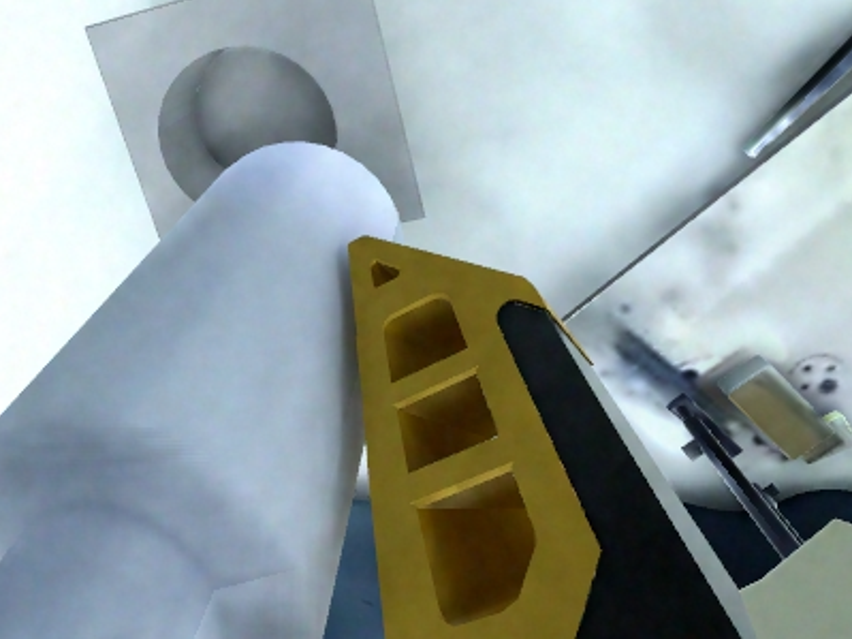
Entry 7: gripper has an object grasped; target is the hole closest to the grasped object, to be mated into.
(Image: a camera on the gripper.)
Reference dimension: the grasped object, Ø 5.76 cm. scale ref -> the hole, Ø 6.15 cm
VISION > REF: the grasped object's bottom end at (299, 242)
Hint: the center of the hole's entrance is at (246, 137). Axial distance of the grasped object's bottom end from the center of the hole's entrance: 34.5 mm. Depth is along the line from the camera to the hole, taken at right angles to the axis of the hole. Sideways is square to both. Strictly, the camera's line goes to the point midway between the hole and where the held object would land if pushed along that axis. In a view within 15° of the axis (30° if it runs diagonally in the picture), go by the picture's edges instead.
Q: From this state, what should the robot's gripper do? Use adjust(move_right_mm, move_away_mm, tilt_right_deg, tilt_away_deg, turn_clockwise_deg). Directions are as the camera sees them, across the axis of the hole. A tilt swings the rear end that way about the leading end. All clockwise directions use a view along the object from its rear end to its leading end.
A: adjust(-29.6, -8.3, 5, 1, 0)
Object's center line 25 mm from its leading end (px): (278, 283)
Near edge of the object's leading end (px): (348, 155)
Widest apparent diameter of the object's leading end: 205 px
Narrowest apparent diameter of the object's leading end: 189 px
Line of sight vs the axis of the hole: 20°
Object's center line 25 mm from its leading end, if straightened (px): (286, 289)
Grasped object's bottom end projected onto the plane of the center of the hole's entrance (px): (312, 198)
